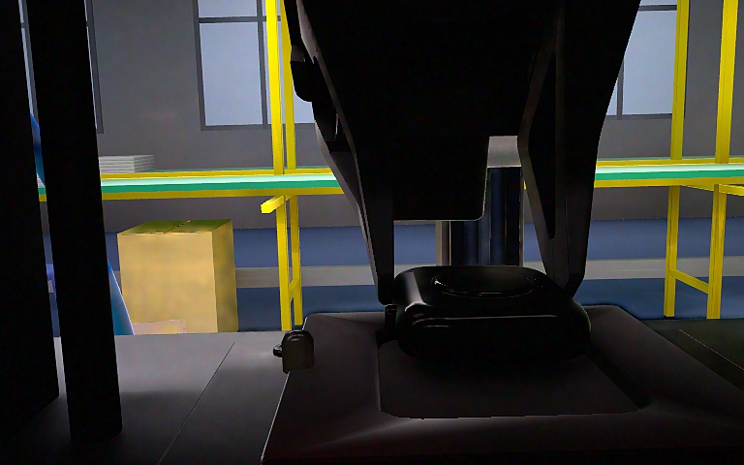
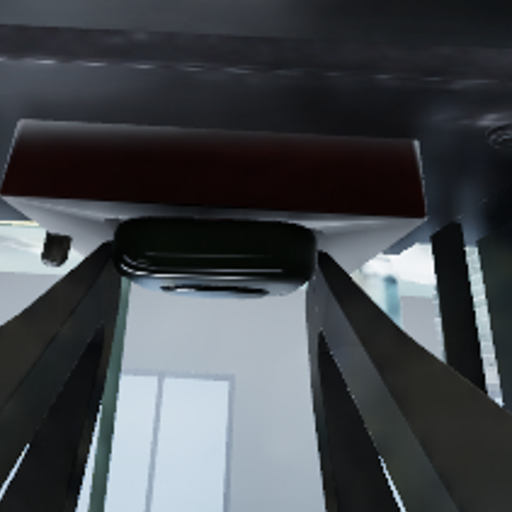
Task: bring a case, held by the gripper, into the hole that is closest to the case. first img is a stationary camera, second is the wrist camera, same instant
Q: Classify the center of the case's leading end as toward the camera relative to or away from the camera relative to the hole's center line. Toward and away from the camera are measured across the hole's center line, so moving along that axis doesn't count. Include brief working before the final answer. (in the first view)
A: The first view: leading end at (480,328), hole at (490,359)
The second view: leading end at (217,236), hole at (215,245)
Let g be the gap along the axis, d the offset away from the first view's camera, and s the offset to the right in the first view
s ≈ -2.2 mm
In the first view it looks 6.8 mm out along the axis: 0.94 g + 0.34 d = 6.8
In the second view it looks -1.7 mm out along the axis: 0.98 g - 0.17 d + 0.03 s = -1.7
Solving: g = 1.2 mm, d = 16.6 mm
=> away

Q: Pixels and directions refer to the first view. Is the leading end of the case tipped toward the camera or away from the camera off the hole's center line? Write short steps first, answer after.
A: If it were straight, the case would be seen about 73° from end-on
It's seen about 71° from end-on
Its tail end leans 73 - 71 = 2° toward the camera, so its leading end points away from the camera
=> away

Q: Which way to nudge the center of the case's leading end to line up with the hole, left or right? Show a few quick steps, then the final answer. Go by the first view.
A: Leading end at (480,328), hole at (490,359)
Gap along the axis ≈ 1.2 mm
Pushed straight in, it lands at (480,333)
Its miss has a component of 10.6 px left
Scale that way ≈ 4.79 px/mm
Offset = 10.6 / 4.79 = 2.2 mm
=> right

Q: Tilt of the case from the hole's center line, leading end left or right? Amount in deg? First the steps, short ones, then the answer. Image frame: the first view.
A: Leading end at (480,328)
10 mm back along its center line: (481,285)
If it were straight, that would be at (480,285)
The difference has a component of 1.1 px right
At about 4.57 px/mm, that's 1.1 / 4.57 = 0.2 mm
Its tail end leans asin(0.2 / 10) = 1° that way, so its leading end points left
=> left, 1°

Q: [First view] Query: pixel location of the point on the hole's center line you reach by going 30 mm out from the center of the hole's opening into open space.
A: (491,209)

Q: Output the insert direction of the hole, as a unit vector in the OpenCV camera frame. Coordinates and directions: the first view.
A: [0.03, 0.99, 0.15]

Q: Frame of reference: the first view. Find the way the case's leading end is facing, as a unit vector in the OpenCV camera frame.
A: [0.01, 0.98, 0.18]

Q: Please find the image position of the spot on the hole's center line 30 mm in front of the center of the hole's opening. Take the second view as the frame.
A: (205,391)

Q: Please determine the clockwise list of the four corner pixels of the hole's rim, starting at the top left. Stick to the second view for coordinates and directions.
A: (94,215), (331,228), (301,267), (134,257)

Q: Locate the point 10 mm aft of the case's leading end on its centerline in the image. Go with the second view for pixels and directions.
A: (215,287)

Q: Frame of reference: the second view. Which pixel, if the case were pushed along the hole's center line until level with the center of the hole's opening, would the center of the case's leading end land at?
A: (217,231)

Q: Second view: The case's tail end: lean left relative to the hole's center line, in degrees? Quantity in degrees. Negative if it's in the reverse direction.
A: -1
